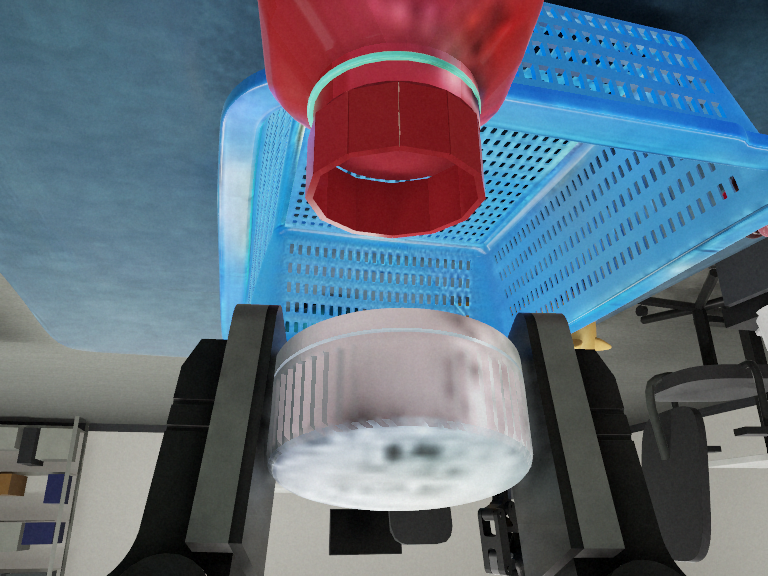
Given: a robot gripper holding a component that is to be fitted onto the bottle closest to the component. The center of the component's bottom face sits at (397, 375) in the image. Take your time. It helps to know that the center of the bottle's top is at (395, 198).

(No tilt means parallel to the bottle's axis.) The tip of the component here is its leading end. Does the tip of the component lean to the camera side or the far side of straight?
It leans to the far side, by 14.2°.
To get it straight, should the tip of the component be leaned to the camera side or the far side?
Lean it 14.2° to the camera side.
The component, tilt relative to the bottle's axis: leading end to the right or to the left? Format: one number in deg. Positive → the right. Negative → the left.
-0.3
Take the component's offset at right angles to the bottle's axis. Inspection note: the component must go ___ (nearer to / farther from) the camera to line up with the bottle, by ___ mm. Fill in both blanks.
Farther from, 3.2 mm
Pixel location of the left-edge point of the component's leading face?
(276, 377)
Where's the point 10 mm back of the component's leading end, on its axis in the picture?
(398, 433)
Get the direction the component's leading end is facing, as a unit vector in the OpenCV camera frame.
[-0.01, -0.81, 0.58]
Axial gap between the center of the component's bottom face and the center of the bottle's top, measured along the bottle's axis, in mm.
35.0 mm
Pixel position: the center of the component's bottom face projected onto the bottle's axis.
(398, 379)
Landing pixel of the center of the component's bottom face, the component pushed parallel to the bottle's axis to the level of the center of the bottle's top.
(393, 190)
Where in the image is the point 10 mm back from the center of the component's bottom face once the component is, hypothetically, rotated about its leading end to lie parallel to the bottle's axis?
(398, 437)
